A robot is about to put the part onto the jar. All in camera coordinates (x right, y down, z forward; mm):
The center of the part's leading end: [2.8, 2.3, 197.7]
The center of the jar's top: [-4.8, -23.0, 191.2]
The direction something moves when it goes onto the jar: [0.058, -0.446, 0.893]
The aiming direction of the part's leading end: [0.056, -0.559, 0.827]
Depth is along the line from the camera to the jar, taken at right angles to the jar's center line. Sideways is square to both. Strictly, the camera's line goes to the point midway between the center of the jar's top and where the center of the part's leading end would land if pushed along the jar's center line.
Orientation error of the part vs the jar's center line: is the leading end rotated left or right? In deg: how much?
Left, 1°
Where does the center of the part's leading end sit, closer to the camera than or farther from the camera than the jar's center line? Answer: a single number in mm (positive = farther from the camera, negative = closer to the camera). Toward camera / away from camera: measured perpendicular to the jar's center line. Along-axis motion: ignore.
24.2
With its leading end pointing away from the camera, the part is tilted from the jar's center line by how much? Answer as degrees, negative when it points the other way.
-7
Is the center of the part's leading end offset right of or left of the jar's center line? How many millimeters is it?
Right, 11.5 mm
